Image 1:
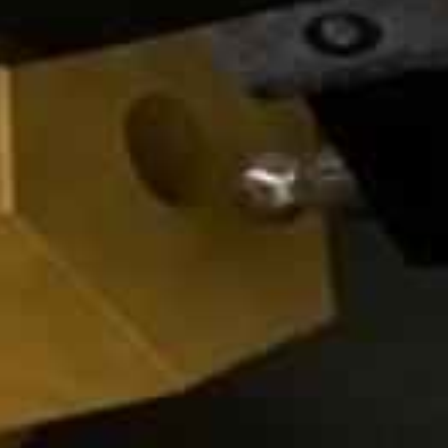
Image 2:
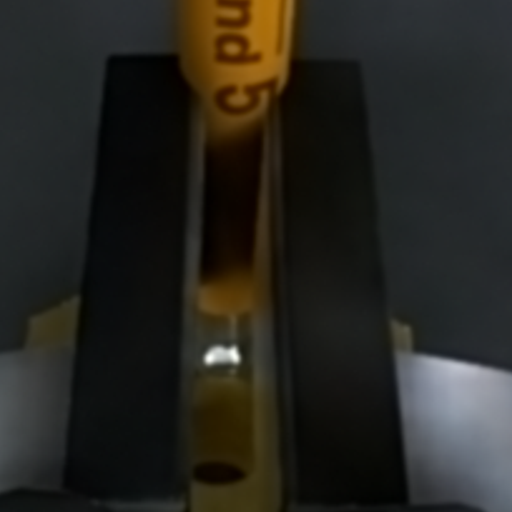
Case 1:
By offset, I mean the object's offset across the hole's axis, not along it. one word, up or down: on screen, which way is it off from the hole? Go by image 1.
down

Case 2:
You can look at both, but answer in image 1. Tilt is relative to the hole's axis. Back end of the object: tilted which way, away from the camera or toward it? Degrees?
Away from the camera, 7°

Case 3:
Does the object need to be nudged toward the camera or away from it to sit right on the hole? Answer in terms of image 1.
Toward it

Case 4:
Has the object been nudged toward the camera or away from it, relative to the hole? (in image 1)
Away from it

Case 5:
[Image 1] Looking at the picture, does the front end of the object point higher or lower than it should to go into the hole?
higher

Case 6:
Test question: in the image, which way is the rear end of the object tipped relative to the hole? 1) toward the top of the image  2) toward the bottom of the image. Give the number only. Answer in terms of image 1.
2

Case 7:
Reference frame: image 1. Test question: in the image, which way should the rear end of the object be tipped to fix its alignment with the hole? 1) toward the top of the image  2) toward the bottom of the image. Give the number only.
1
